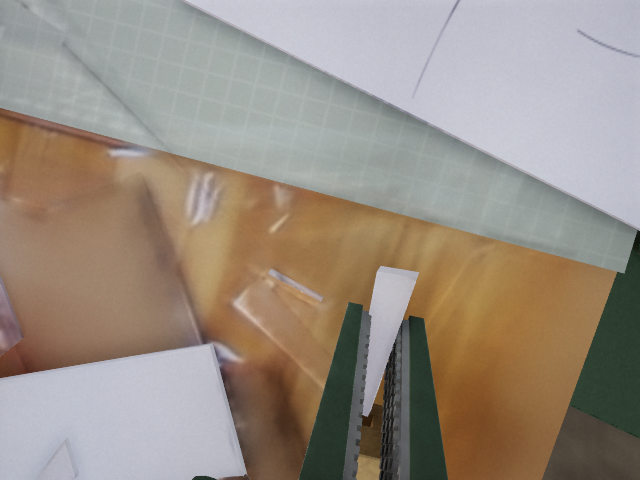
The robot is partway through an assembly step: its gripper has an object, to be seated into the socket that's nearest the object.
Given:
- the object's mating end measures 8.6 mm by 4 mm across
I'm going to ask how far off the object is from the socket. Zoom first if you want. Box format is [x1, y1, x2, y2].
[290, 310, 420, 440]
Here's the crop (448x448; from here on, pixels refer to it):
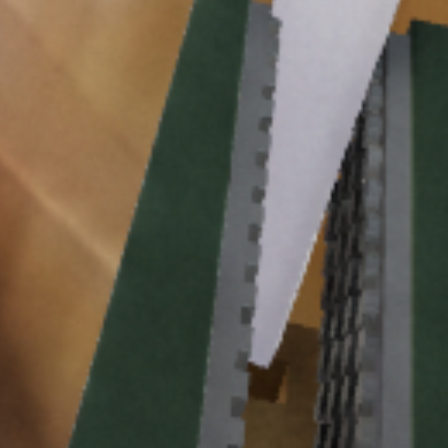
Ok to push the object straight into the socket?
Not yet. Twist the object 14° counterclockwise, as seen from its tail end. Move the object 2.5 mm towards the camera. Then push it straight in.
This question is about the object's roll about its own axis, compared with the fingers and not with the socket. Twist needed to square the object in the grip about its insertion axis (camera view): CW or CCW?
CCW
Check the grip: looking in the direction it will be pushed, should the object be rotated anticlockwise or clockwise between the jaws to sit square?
It should be rotated anticlockwise between the jaws.
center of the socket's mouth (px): (234, 370)
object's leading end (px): (242, 347)
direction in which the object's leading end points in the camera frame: [-0.16, 0.88, 0.44]
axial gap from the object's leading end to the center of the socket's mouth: 0.8 mm
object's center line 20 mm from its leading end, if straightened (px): (287, 190)
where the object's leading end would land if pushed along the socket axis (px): (240, 353)
